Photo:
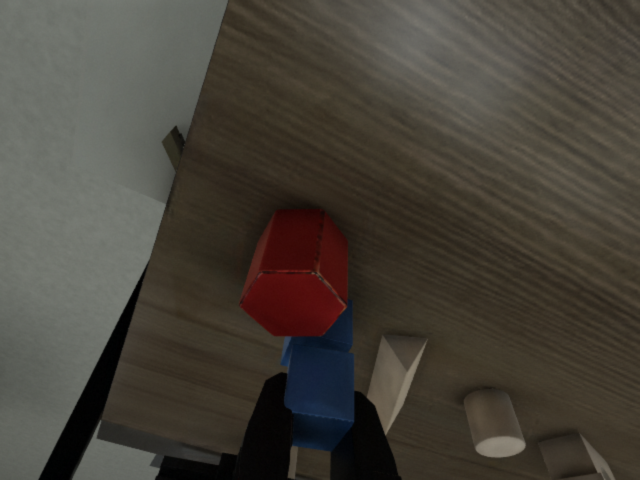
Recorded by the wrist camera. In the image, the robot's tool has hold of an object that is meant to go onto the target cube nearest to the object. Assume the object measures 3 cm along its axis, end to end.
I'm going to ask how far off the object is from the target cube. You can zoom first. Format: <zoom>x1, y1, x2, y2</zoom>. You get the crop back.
<zoom>260, 230, 500, 470</zoom>
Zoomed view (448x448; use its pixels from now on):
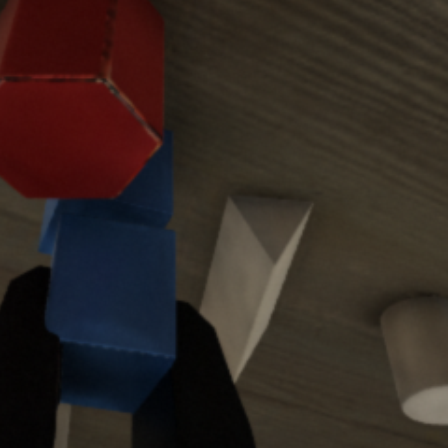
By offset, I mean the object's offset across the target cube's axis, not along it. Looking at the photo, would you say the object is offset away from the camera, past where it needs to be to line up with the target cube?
No
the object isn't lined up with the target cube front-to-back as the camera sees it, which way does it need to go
back, away from the camera
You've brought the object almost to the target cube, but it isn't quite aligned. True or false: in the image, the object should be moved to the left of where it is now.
True
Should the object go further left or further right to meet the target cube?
left
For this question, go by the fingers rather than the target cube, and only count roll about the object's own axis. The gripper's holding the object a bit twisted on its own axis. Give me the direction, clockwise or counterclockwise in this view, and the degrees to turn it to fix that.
Clockwise, 7°
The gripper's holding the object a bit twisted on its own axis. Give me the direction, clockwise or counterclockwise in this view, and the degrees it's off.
Counterclockwise, 7°
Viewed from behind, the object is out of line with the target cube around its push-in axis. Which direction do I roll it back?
Clockwise
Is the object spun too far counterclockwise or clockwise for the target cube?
Counterclockwise
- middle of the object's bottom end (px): [109, 253]
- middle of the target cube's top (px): [102, 234]
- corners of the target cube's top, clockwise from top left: [62, 187], [174, 214], [137, 275], [36, 252]
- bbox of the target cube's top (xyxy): [36, 187, 174, 275]
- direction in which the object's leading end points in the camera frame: [0.07, -0.62, 0.78]
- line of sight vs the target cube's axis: 56°
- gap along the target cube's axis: 11.4 mm
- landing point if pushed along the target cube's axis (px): [112, 214]
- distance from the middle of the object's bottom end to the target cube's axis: 9.2 mm
